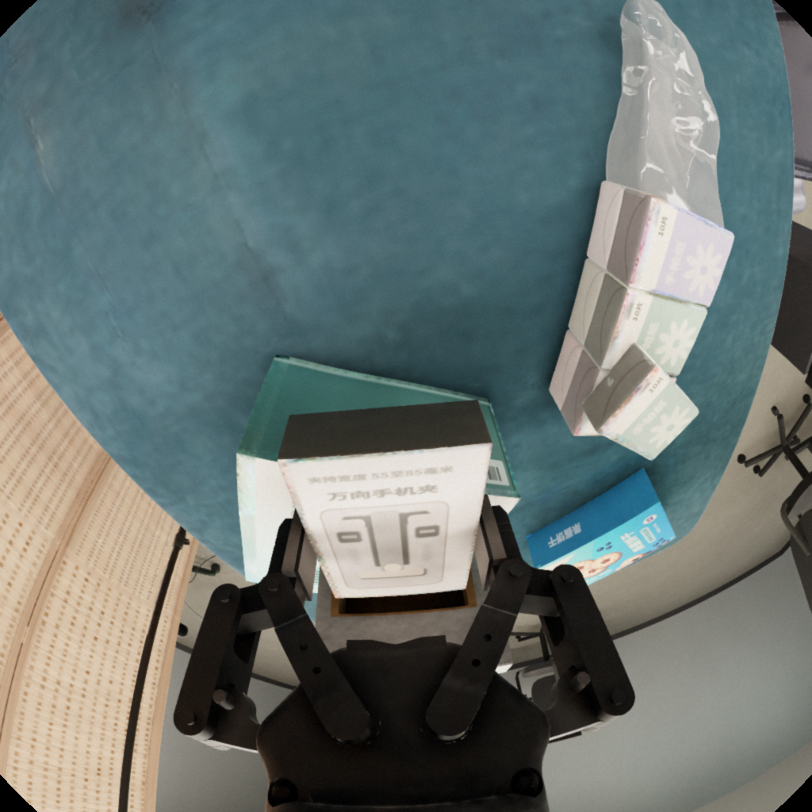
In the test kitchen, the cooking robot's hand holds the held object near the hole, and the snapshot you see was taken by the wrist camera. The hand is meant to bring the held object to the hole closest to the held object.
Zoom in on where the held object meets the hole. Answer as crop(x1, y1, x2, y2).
crop(280, 410, 610, 740)
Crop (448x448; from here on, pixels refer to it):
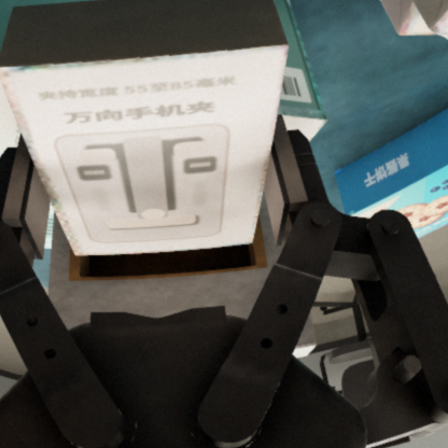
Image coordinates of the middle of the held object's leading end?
[161, 227]
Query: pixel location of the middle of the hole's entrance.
[165, 247]
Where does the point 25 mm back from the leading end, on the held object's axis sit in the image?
[156, 198]
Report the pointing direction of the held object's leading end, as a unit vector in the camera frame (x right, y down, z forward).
[0.06, 0.78, 0.62]
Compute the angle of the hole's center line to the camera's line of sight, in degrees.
23
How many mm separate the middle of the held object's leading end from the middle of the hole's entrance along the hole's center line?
10.5 mm
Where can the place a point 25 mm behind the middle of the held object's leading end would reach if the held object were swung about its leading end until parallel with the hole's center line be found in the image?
[156, 199]
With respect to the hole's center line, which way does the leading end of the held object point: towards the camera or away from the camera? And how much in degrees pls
1° towards
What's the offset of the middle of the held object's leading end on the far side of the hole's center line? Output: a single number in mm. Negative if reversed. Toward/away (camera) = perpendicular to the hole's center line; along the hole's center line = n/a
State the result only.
5.0
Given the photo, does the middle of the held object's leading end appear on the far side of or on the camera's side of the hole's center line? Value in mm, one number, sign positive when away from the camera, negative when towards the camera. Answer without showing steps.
5.0
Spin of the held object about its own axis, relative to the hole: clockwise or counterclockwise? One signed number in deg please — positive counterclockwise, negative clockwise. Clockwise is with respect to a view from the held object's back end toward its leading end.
0
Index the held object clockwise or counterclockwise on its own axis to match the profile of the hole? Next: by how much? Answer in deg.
0°
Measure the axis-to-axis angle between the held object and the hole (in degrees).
1
